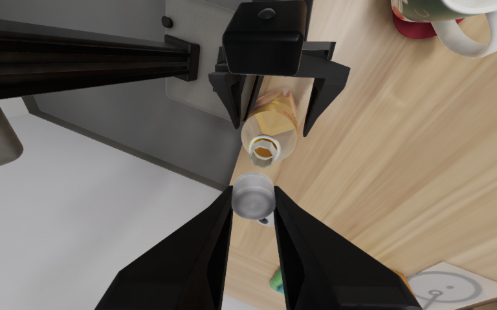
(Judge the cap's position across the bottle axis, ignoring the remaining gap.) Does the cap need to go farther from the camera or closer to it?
Closer to the camera, by 5 mm.

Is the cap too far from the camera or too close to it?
Too far from the camera, by 5 mm.

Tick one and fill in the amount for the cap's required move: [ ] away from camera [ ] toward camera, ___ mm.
Toward camera, 5 mm

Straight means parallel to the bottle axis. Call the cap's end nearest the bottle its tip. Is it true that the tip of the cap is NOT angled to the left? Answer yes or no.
no

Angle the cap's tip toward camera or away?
toward

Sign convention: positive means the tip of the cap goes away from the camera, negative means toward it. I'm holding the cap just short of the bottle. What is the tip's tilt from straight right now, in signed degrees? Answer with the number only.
6
